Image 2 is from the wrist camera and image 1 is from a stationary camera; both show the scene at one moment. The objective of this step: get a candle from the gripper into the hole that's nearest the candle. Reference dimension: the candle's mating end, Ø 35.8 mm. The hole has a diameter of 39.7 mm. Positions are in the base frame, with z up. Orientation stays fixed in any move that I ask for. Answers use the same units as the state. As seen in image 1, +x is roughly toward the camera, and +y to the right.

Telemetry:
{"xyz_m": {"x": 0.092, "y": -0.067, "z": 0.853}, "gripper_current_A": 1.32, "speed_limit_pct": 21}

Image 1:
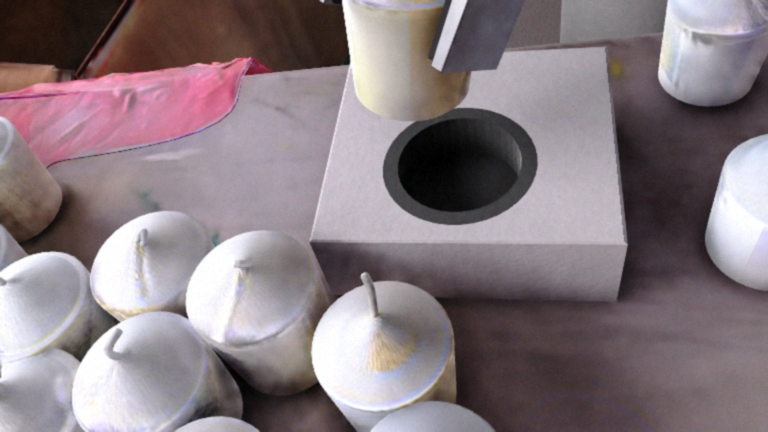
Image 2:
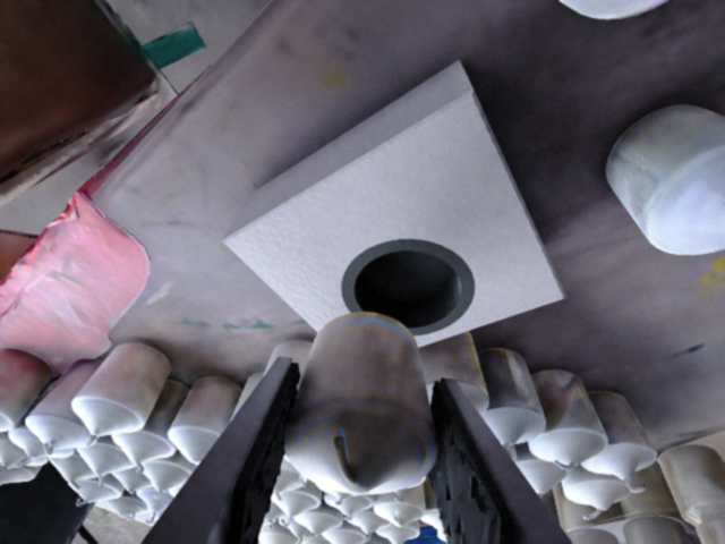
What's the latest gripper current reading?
1.32 A
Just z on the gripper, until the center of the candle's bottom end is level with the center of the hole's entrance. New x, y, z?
{"x": 0.092, "y": -0.067, "z": 0.826}
